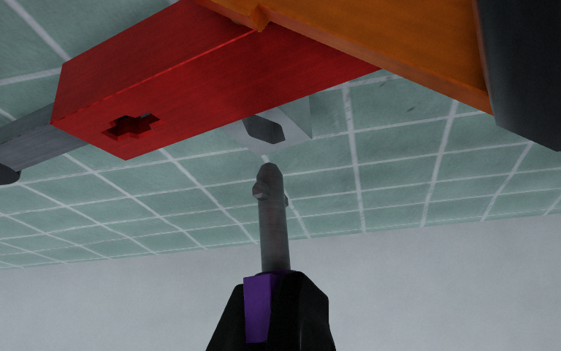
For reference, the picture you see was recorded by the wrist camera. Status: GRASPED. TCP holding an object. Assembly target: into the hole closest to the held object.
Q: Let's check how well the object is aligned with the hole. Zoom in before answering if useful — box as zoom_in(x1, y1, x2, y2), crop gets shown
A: zoom_in(130, 61, 420, 351)
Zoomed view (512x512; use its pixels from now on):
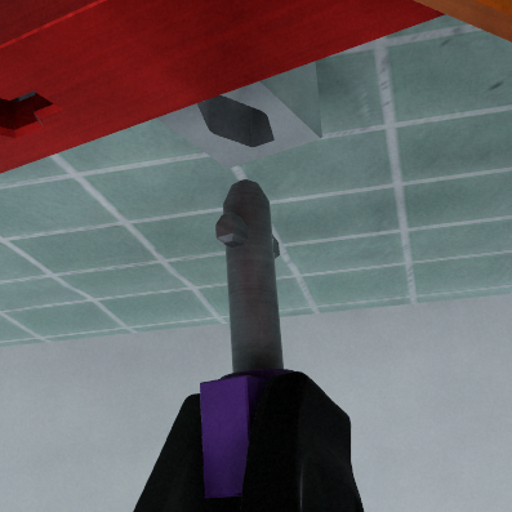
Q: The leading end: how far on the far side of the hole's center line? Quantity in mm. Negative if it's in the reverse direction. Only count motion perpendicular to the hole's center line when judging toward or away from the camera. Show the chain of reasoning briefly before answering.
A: Leading end at (244, 180), hole at (237, 122)
Gap along the axis ≈ 12.0 mm
Pushed straight in, it lands at (242, 127)
Its miss has a component of 4.9 px to the far side
Scale that way ≈ 2.61 px/mm
Offset = 4.9 / 2.61 = 1.9 mm
Final answer: 1.9
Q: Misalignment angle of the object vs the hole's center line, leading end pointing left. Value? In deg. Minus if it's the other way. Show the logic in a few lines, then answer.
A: Leading end at (244, 180)
30 mm back along its center line: (255, 334)
If it were straight, that would be at (250, 332)
The difference has a component of 5.0 px right
At about 5.63 px/mm, that's 5.0 / 5.63 = 0.9 mm
Its tail end leans asin(0.9 / 30) = 2° that way, so its leading end points left
Final answer: 2
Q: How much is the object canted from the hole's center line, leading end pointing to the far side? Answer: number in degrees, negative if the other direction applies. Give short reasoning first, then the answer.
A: Leading end at (244, 180)
30 mm back along its center line: (255, 334)
If it were straight, that would be at (250, 332)
The difference has a component of 2.1 px to the far side
At about 1.49 px/mm, that's 2.1 / 1.49 = 1.4 mm
Its tail end leans asin(1.4 / 30) = 3° that way, so its leading end points to the near side
Final answer: -3
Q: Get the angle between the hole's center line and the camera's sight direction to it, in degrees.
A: 59°
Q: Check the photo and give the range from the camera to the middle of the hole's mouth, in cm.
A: 14.7 cm
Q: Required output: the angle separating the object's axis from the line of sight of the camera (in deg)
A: 66°
